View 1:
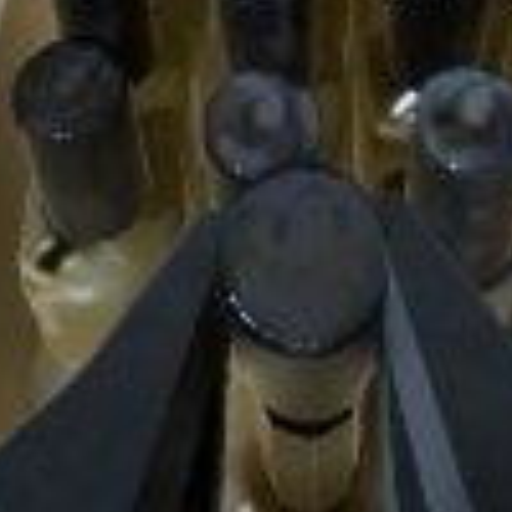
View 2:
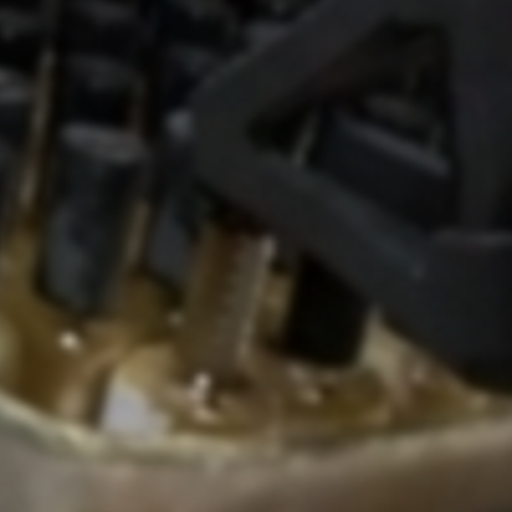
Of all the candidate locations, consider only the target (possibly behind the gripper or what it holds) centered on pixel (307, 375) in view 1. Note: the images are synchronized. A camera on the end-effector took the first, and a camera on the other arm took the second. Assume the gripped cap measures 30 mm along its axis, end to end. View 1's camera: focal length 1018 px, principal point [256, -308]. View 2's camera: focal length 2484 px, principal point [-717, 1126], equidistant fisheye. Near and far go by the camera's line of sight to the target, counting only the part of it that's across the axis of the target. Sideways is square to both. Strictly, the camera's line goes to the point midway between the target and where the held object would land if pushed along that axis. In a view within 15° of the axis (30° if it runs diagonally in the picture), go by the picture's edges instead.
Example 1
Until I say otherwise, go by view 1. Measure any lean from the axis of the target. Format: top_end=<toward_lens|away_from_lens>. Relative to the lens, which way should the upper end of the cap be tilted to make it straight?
top_end=away_from_lens

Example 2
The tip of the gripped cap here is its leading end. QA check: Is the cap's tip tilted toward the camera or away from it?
The tip is tilted 8° away from the camera.

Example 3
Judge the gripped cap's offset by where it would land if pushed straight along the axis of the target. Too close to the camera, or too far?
Too far.

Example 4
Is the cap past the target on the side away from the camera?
Yes

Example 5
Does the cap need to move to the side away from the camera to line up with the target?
No
